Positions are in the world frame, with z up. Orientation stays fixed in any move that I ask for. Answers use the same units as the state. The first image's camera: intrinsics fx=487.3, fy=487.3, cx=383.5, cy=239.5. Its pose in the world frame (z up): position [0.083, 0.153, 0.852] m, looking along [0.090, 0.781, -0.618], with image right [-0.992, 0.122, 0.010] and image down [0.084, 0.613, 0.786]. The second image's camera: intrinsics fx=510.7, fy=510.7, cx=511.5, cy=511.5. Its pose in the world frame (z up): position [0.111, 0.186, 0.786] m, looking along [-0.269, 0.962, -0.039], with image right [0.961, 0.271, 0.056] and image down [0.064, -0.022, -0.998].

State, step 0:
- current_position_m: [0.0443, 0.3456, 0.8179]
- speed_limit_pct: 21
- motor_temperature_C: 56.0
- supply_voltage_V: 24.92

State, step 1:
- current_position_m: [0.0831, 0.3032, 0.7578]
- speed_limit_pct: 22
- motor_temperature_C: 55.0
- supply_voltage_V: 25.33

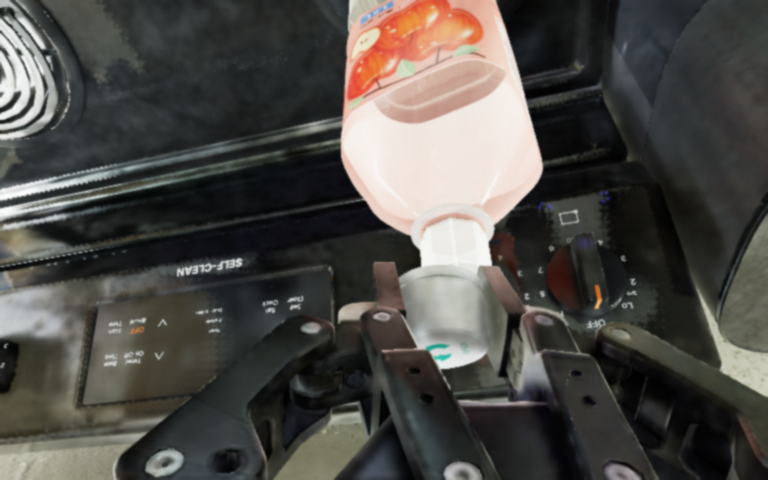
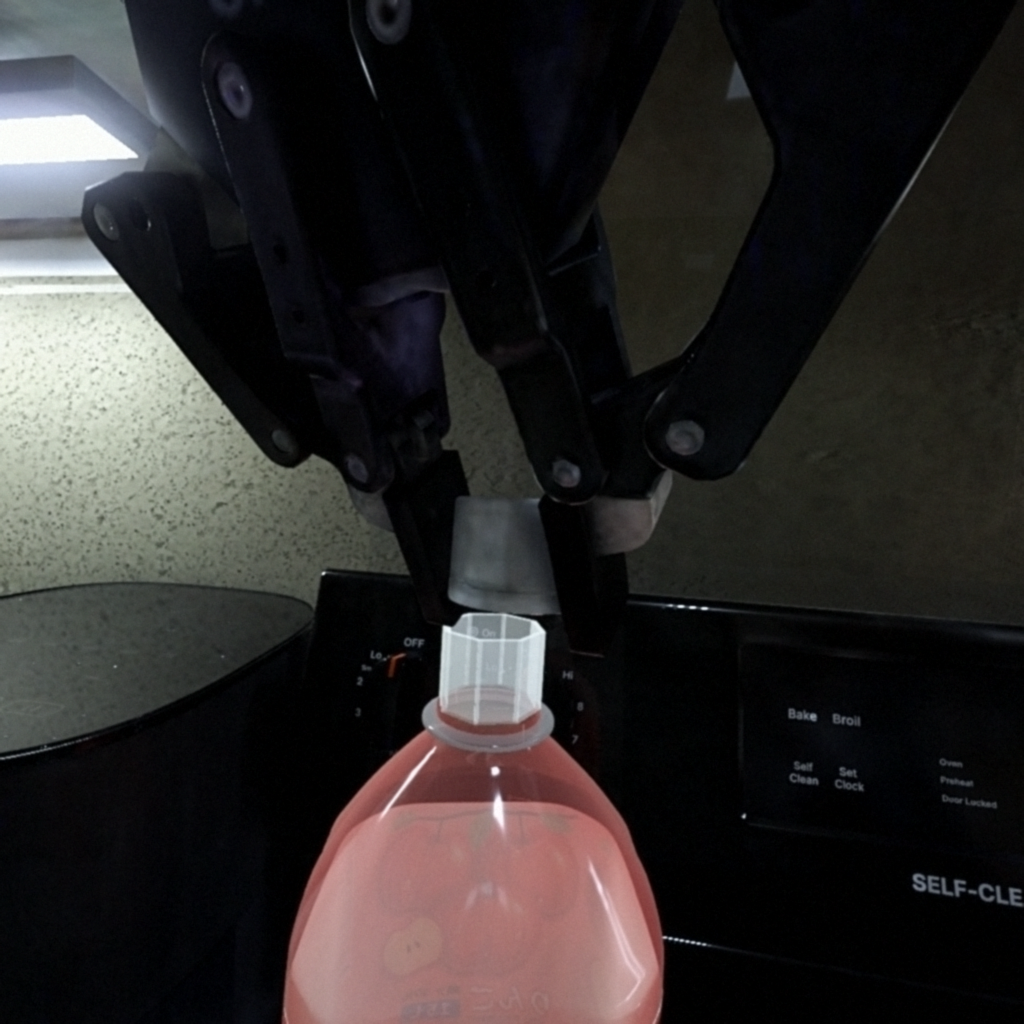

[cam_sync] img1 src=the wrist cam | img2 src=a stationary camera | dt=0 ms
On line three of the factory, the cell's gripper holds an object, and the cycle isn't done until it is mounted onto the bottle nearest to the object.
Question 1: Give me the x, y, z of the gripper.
[0.0831, 0.3032, 0.7578]
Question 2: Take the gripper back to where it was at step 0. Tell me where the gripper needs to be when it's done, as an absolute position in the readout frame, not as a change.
[0.0443, 0.3456, 0.8179]
